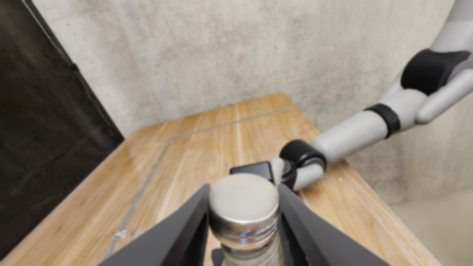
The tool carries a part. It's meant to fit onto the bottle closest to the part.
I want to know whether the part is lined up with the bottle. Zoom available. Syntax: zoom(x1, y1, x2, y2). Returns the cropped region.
zoom(180, 156, 290, 266)
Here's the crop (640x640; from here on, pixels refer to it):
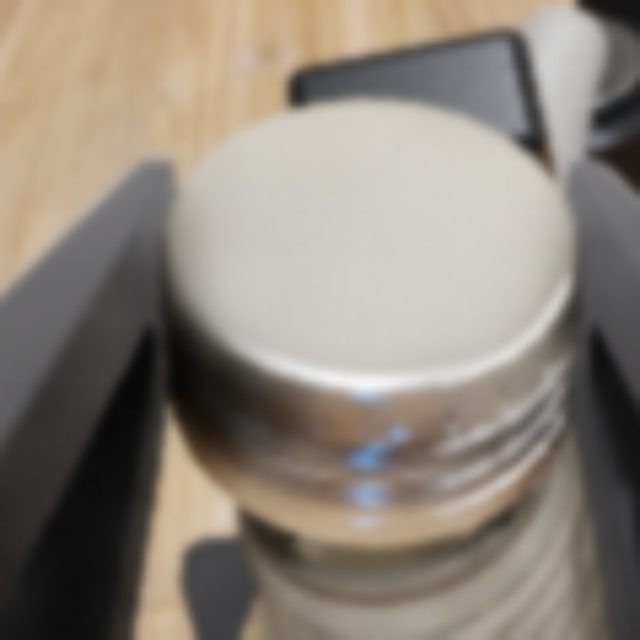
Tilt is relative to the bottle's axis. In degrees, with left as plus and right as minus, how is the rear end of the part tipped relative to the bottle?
-14°
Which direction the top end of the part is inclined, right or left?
It is inclined to the right.
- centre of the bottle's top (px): [387, 424]
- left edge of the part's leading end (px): [168, 398]
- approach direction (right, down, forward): [0.25, 0.87, 0.42]
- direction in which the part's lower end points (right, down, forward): [0.01, 0.90, 0.43]
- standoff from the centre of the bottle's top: 10 mm
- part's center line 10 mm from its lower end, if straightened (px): [343, 281]
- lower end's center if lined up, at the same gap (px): [362, 353]
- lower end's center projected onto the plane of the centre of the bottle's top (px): [394, 428]
